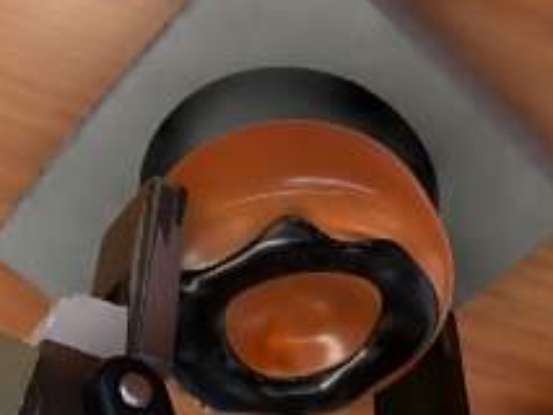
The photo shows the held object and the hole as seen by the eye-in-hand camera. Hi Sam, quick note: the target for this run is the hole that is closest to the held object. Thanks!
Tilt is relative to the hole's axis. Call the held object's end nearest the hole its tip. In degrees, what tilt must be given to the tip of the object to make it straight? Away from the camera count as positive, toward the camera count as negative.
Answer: +3°
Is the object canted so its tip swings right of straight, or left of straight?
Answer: Left
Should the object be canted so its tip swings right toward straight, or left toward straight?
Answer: Right
